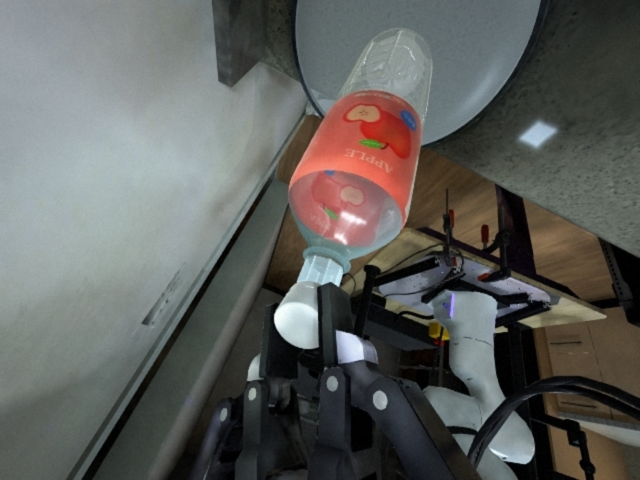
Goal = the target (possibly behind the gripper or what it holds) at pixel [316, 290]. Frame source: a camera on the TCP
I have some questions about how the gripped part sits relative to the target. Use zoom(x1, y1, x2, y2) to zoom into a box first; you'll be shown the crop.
zoom(250, 270, 350, 370)
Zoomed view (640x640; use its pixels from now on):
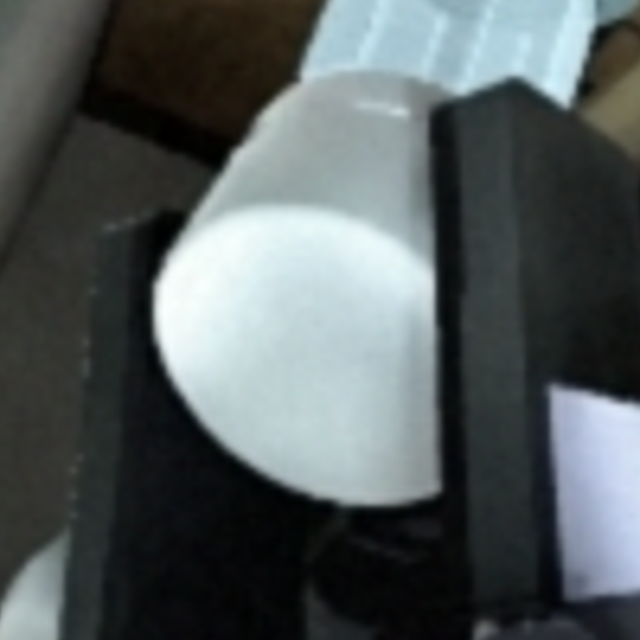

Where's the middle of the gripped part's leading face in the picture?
[397, 214]

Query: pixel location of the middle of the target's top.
[424, 128]

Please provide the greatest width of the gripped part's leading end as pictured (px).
339 px

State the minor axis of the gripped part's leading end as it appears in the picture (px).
256 px

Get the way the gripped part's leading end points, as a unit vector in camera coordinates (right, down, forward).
[0.30, -0.38, 0.87]

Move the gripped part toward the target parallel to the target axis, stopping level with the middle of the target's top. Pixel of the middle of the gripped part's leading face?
[427, 128]

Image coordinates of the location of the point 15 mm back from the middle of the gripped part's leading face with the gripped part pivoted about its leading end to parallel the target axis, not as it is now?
[341, 376]

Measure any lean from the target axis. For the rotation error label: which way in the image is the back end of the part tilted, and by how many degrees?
Left, 7°

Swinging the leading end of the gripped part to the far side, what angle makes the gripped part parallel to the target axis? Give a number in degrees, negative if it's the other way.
-32
